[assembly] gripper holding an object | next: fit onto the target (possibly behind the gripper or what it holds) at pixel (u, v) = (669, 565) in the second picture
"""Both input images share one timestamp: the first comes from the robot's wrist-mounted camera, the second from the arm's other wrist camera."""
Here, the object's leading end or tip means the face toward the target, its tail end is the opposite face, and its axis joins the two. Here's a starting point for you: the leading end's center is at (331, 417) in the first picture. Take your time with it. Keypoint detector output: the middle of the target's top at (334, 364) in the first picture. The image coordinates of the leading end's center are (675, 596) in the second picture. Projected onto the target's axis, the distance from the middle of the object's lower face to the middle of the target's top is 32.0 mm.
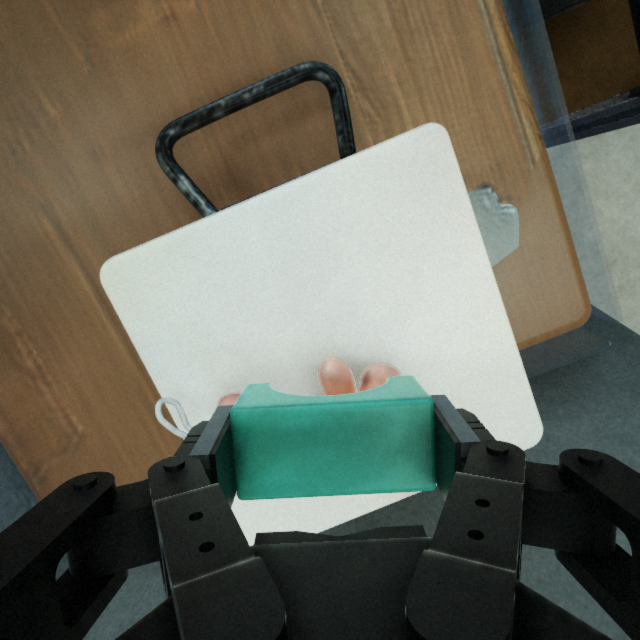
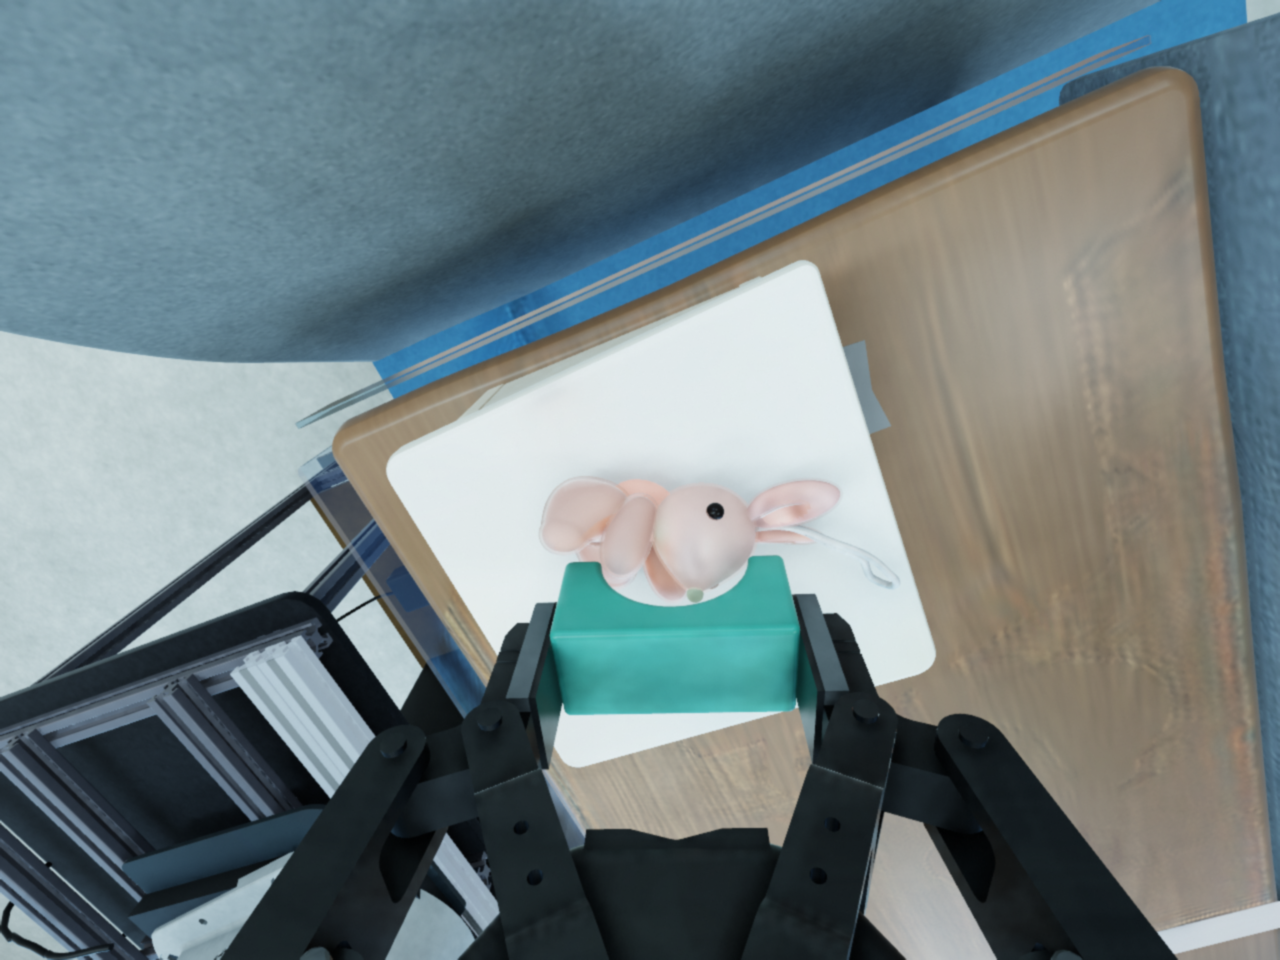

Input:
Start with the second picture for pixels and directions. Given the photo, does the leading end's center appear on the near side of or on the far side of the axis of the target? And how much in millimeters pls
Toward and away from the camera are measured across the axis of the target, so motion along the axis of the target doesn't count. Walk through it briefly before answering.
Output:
The second picture: leading end at (675, 596), target at (669, 565)
The first picture: leading end at (331, 417), target at (334, 364)
Let g be the gap along the axis, d the offset away from the second picture's camera, and s the offset to the right in the second picture
s ≈ 2.1 mm
In the second picture it looks 8.7 mm out along the axis: 0.51 g + 0.86 d - 0.01 s = 8.7
In the first picture it looks 18.7 mm out along the axis: 0.33 g - 0.94 d - 0.12 s = 18.7
Solving: g = 32.1 mm, d = -8.9 mm
Final answer: near side, 8.9 mm

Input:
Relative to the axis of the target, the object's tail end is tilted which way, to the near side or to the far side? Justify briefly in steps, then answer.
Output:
Leading end at (675, 596)
30 mm back along its center line: (675, 676)
If it were straight, that would be at (674, 665)
The difference has a component of 11.2 px to the far side
At about 3.26 px/mm, that's 11.2 / 3.26 = 3.4 mm
Its tail end leans asin(3.4 / 30) = 7° that way, so its leading end points to the near side
Final answer: far side

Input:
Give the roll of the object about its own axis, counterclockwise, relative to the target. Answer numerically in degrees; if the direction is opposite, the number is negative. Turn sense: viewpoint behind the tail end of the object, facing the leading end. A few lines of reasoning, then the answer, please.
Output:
Across its leading end, its midline runs from (572, 599) to (780, 593)
Matched to the target, that would run from (582, 625) to (775, 565)
So it's rolled about 19° clockwise
Final answer: -19

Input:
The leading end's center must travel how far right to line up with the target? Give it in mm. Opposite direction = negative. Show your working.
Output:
Leading end at (675, 596), target at (669, 565)
Gap along the axis ≈ 32.0 mm
Pushed straight on, it lands at (675, 542)
Its miss has a component of 6.2 px right
Scale that way ≈ 2.97 px/mm
Offset = 6.2 / 2.97 = 2.1 mm
Final answer: -2.1
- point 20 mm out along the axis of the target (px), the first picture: (336, 381)
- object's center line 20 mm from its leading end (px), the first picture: (333, 439)
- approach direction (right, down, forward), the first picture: [-0.01, -0.23, 0.97]
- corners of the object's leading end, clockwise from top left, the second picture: (565, 559), (782, 552), (778, 631), (578, 636)
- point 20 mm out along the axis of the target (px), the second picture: (668, 599)
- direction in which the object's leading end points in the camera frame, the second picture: [0.04, -0.50, 0.87]
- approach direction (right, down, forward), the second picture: [0.05, -0.39, 0.92]
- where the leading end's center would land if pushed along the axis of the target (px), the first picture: (328, 384)

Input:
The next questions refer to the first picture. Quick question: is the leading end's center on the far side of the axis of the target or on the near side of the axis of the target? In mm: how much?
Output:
far side, 8.8 mm
